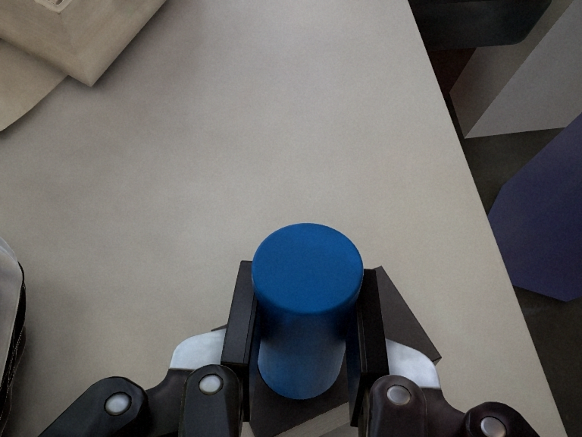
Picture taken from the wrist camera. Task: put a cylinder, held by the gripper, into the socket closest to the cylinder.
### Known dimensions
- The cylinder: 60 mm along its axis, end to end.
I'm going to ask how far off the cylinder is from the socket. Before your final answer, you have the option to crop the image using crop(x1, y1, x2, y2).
crop(160, 207, 390, 437)
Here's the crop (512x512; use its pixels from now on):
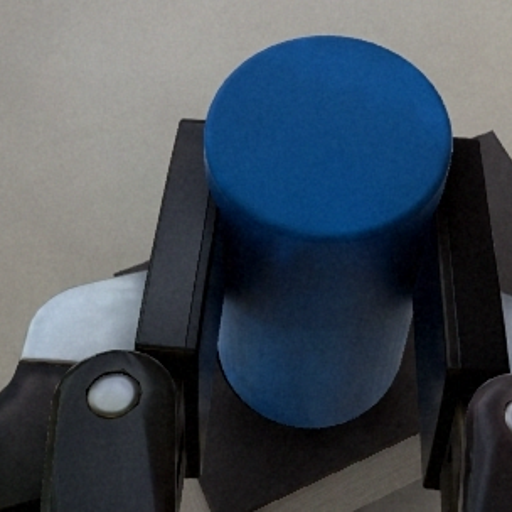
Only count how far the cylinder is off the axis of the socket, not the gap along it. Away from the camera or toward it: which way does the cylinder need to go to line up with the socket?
away
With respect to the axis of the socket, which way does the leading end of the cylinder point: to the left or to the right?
Right
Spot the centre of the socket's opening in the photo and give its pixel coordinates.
[306, 337]
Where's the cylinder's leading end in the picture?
[310, 338]
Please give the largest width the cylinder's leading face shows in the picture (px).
185
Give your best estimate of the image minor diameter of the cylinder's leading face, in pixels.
173
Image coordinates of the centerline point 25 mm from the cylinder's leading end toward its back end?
[317, 266]
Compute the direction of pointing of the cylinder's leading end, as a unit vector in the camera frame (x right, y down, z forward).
[-0.02, 0.62, 0.78]
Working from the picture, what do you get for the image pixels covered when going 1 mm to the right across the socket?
6.0
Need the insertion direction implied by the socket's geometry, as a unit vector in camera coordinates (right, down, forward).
[-0.10, 0.61, 0.79]
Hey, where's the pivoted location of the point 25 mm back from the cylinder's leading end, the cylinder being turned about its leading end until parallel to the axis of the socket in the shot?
[330, 268]
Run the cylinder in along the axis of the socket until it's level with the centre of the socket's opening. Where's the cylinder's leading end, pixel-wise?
[304, 360]
